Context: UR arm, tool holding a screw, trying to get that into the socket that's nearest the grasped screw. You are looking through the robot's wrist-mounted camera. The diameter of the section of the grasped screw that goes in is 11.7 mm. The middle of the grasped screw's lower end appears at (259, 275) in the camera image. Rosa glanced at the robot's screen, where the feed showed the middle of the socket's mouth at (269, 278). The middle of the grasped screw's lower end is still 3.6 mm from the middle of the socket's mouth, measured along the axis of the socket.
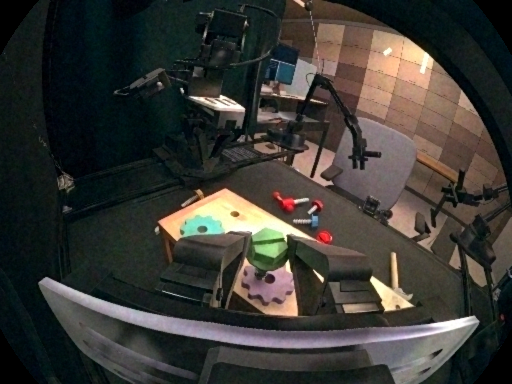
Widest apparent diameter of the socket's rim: 12 px
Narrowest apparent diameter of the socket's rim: 10 px
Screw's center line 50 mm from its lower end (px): (267, 247)
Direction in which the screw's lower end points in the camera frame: [-0.10, 0.75, 0.66]
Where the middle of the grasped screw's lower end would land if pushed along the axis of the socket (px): (258, 277)
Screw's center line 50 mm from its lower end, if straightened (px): (270, 239)
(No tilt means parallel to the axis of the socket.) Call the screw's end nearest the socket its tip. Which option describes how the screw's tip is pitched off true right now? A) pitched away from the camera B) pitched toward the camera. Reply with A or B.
A
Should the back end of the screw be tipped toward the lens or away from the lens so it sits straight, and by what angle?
Away from the lens, 10°
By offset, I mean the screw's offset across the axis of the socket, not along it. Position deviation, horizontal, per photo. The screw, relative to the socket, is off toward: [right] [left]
Left
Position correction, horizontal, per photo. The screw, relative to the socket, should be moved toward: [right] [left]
Right
